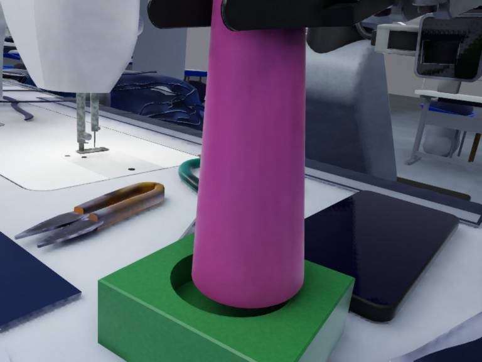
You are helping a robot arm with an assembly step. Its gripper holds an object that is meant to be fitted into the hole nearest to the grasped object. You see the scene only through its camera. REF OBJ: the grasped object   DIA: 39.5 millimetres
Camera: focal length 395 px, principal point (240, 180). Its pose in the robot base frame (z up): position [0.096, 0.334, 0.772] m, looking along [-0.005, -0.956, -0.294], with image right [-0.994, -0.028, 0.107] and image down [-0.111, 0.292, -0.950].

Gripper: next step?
Swing the object's upper end 4° right and 4° away from the camera, pivoting on its leading end. Move the object 5 mm left. Then guide it straight in.
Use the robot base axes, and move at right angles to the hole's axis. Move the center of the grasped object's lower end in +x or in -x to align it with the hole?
+x
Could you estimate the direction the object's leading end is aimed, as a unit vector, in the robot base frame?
[-0.07, -0.07, -0.99]
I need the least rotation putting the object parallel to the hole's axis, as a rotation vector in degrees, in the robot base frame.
[4, -4, 0]
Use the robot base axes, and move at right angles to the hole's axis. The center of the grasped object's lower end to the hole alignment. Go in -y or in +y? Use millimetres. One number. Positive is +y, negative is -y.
+1
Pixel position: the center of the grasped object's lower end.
(247, 271)
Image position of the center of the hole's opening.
(232, 278)
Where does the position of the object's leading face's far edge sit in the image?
(250, 243)
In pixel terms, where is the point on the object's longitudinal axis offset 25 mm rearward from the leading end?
(250, 207)
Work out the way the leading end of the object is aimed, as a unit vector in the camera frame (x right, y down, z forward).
[-0.03, 0.93, 0.36]
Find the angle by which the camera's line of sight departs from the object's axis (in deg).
56°
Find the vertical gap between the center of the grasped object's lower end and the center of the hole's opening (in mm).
3 mm
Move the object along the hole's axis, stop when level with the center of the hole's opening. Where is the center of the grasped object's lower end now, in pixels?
(246, 278)
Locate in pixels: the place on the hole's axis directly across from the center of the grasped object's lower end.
(233, 271)
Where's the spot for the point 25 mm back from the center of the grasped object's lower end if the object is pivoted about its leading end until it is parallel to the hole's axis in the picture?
(256, 205)
